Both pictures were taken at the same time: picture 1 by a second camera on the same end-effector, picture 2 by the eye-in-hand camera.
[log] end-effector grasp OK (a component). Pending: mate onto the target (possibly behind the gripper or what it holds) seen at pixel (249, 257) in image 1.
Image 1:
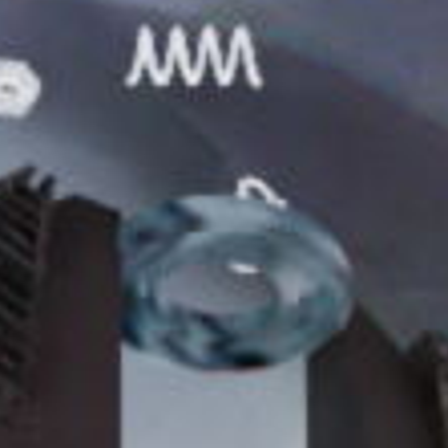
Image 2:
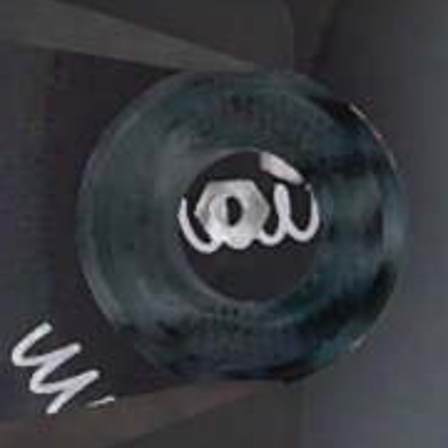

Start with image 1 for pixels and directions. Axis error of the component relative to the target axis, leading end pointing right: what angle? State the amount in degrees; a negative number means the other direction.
0
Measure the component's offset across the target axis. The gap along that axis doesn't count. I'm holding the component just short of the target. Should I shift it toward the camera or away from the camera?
I should shift it toward the camera.
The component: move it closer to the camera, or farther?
Closer
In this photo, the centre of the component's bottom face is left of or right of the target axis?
Left
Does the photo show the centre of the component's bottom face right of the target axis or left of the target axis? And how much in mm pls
5.1 mm left
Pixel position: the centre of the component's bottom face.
(221, 279)
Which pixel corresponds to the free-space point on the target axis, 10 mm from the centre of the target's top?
(249, 302)
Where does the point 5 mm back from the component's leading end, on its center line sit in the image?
(221, 301)
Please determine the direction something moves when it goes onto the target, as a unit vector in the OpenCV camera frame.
[0.04, -0.72, 0.70]
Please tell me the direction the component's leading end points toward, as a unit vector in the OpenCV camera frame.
[0.04, -0.72, 0.69]
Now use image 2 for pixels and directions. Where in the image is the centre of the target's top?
(225, 209)
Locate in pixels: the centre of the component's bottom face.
(254, 226)
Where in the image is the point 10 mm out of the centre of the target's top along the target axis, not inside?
(197, 207)
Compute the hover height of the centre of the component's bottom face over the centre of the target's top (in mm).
2.7
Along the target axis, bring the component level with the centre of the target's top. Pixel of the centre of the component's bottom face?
(261, 227)
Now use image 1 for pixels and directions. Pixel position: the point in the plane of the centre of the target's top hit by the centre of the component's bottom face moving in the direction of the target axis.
(221, 268)
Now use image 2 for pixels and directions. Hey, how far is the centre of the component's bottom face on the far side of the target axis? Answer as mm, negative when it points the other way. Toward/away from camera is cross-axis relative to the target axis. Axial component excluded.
-5.4
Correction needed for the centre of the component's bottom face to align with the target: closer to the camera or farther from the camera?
Farther
